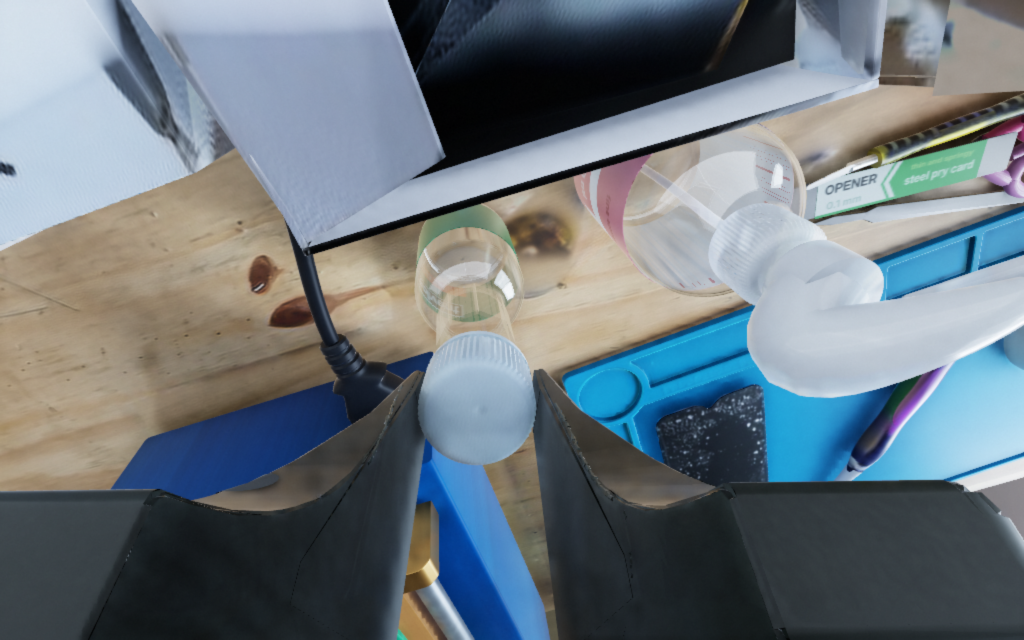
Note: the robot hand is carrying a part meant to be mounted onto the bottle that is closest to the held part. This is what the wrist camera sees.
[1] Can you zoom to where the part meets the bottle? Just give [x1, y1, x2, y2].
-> [340, 280, 600, 540]
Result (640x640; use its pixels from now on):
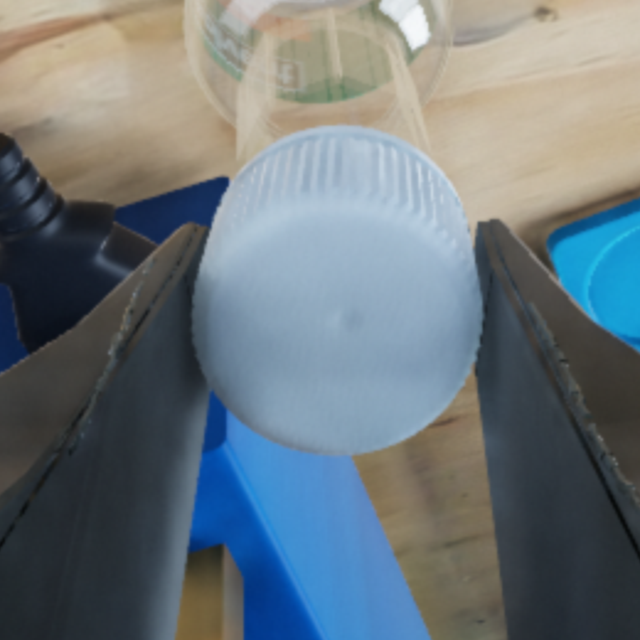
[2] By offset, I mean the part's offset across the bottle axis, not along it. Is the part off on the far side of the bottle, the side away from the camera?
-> Yes
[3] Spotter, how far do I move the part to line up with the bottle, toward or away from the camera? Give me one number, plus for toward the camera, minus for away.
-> +0.8 mm
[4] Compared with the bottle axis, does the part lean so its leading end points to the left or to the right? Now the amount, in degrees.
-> right, 3.7°
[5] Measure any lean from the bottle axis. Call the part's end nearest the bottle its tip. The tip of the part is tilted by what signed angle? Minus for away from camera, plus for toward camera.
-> -14.8°
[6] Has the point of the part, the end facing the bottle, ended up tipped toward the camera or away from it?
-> Away from it
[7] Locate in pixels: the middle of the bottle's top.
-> (335, 160)
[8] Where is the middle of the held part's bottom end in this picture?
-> (341, 247)
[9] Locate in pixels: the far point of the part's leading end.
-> (353, 363)
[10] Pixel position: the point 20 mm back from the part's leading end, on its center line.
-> (337, 318)
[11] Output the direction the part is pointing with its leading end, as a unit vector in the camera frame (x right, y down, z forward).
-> [-0.04, -0.27, 0.96]
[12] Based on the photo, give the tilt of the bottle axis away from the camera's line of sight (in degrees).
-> 32.9°
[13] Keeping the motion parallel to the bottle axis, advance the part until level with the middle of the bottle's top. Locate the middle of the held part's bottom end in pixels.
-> (331, 165)
